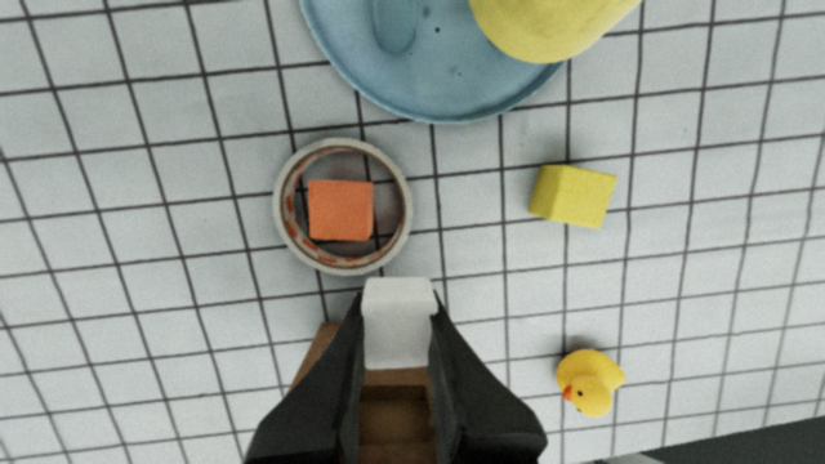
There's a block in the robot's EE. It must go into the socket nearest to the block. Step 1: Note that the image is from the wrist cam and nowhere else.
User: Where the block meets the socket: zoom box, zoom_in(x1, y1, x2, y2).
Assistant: zoom_in(270, 224, 510, 464)
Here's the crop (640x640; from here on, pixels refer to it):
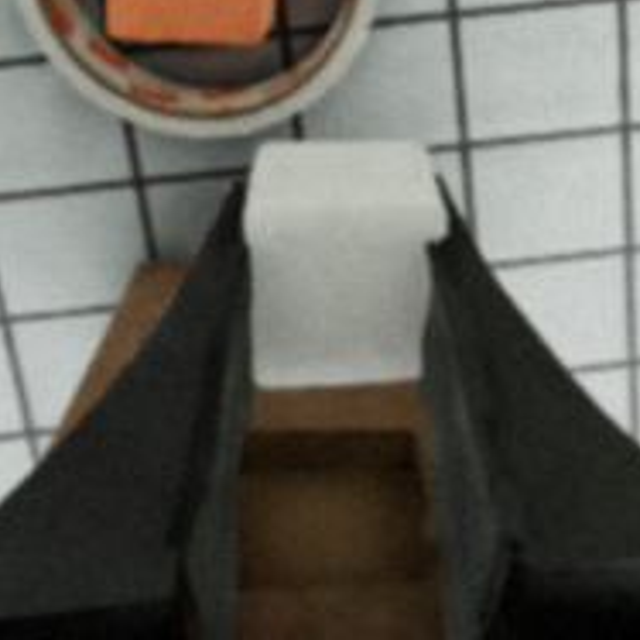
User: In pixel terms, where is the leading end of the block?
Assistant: (344, 333)
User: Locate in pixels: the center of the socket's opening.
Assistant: (325, 497)
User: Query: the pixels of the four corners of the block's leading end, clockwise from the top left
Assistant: (265, 289), (419, 283), (439, 386), (251, 394)
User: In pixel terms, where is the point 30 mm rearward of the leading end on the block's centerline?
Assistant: (343, 185)
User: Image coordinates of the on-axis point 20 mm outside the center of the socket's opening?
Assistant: (325, 404)
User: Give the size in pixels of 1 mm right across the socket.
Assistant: 5.4
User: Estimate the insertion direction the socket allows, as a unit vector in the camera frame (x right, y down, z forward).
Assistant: [-0.01, 0.98, 0.21]
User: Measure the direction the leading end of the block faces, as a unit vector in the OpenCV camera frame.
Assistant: [-0.01, 0.96, 0.28]
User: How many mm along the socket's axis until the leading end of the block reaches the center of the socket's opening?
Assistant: 31 mm
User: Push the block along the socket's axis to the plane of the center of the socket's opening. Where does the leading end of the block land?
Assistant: (343, 474)
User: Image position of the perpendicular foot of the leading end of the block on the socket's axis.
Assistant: (325, 352)
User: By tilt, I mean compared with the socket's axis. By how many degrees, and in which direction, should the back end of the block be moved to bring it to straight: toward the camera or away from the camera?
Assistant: 4°, away from the camera
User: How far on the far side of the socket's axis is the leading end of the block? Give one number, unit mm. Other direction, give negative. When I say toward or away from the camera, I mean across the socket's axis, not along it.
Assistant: 5
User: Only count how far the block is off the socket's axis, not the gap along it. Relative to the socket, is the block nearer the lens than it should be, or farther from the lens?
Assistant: Farther
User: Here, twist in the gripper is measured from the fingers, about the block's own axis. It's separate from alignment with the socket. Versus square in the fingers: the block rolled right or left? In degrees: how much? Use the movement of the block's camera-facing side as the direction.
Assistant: right, 1°
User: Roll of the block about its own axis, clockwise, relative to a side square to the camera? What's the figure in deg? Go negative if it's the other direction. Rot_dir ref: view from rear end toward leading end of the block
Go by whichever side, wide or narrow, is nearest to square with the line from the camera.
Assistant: -1
